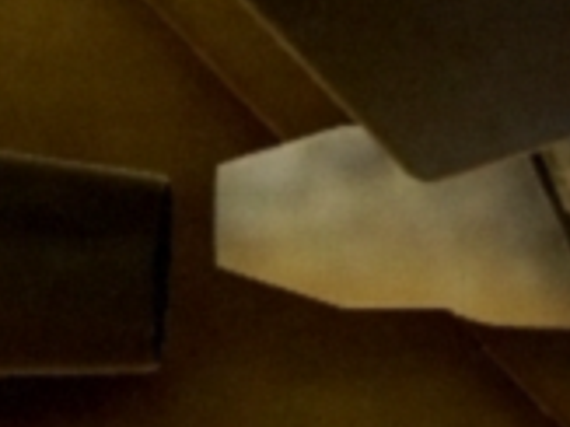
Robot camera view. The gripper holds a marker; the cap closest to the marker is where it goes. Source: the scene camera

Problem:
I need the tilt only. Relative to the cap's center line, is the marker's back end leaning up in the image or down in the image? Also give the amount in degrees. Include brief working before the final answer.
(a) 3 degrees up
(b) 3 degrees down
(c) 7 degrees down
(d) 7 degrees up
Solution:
Leading end at [217, 215]
20 mm back along its center line: [469, 217]
If it were straight, that would be at [469, 230]
The difference has a component of 13.3 px up in the image
At about 12.64 px/mm, that's 13.3 / 12.64 = 1.1 mm
Its back end leans asin(1.1 / 20) = 3° that way, so its leading end points down in the image
=> a
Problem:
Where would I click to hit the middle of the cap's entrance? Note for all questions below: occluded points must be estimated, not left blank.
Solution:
[158, 273]
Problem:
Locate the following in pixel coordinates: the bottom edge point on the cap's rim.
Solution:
[152, 367]
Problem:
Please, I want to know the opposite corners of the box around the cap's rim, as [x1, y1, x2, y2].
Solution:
[148, 179, 167, 366]
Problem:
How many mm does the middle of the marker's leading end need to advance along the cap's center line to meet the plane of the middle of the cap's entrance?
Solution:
4.2 mm
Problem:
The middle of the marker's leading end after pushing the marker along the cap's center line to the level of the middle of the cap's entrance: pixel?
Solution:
[165, 212]
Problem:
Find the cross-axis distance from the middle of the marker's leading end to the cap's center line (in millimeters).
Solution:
5.7
